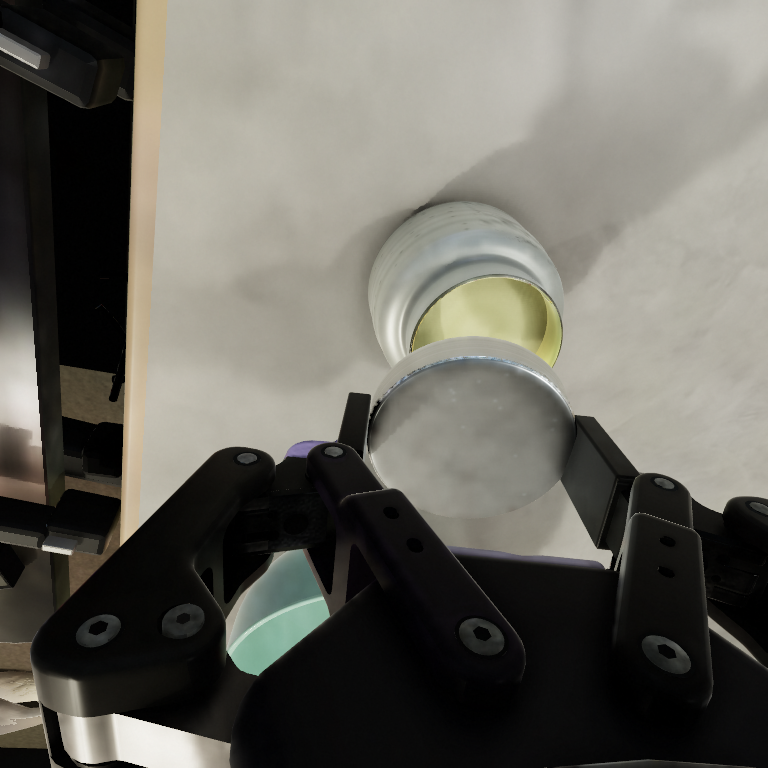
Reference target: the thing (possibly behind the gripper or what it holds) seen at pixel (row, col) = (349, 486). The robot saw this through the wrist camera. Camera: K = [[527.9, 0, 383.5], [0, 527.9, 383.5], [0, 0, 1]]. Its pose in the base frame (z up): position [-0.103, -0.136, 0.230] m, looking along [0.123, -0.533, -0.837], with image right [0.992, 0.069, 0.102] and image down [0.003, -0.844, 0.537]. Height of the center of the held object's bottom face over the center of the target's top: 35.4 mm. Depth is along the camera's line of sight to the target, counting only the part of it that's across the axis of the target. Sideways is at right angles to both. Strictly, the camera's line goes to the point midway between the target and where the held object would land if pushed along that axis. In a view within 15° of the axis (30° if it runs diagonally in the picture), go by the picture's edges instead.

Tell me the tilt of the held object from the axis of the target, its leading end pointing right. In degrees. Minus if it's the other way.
+9
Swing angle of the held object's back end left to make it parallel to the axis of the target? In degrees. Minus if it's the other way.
-9
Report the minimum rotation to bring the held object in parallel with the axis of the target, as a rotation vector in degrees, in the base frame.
[-1, 10, 0]
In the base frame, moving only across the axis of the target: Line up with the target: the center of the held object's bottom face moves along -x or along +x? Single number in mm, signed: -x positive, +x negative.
-14.7
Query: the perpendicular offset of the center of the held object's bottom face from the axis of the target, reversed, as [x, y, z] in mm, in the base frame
[14.7, 7.9, 0.0]
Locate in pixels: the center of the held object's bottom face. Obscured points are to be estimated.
(467, 422)
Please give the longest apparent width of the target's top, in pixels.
160 px
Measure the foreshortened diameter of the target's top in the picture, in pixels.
130 px
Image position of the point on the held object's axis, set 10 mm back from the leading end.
(469, 441)
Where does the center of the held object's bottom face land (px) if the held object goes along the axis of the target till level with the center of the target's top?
(445, 366)
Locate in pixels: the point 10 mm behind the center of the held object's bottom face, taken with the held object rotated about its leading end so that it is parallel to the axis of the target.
(475, 441)
